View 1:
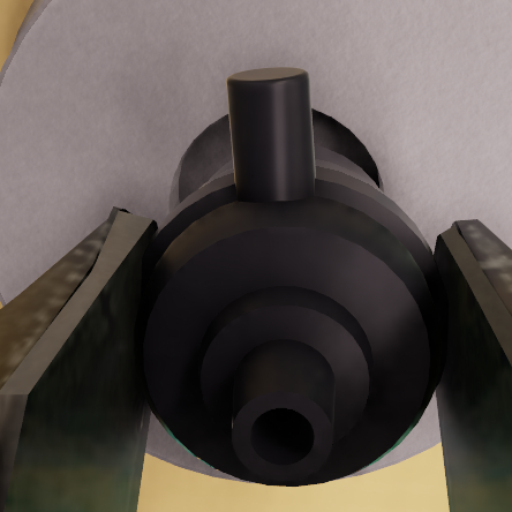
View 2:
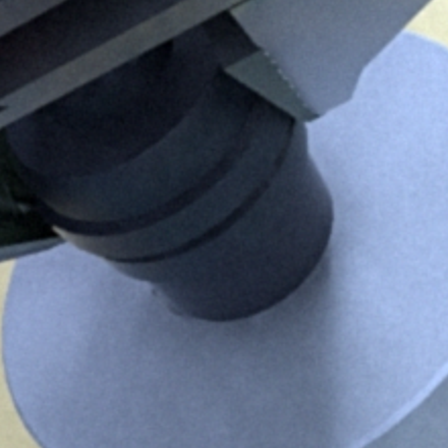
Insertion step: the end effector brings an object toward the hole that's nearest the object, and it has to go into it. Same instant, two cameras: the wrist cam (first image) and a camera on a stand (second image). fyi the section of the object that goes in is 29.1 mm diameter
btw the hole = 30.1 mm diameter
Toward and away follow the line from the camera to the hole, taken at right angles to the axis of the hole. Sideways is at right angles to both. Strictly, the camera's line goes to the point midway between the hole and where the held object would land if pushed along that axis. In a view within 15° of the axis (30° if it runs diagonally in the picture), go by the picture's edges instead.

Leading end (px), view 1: [290, 243]
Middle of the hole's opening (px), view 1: [276, 210]
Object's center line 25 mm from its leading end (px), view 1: [287, 318]
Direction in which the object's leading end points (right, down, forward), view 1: [0.06, -0.30, 0.95]
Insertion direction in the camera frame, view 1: [0.06, -0.24, 0.97]
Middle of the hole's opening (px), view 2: [233, 234]
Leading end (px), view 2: [240, 234]
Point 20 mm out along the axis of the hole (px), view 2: [169, 148]
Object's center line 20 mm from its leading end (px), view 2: [175, 152]
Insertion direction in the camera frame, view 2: [0.44, 0.49, 0.76]
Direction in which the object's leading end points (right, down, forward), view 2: [0.43, 0.43, 0.79]
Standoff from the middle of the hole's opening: 3.3 mm
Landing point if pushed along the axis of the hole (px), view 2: [250, 246]
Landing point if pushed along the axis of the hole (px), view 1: [290, 236]
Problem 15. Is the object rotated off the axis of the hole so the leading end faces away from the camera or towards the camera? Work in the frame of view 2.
Away
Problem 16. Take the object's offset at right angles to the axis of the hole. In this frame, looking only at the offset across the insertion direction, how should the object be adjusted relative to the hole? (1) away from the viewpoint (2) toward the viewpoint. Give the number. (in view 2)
1
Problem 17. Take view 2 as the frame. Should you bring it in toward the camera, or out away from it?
Out away from it
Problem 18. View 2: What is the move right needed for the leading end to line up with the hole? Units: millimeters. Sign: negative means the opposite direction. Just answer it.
-0.8
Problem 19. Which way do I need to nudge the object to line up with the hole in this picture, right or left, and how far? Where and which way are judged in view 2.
Left, 0.8 mm
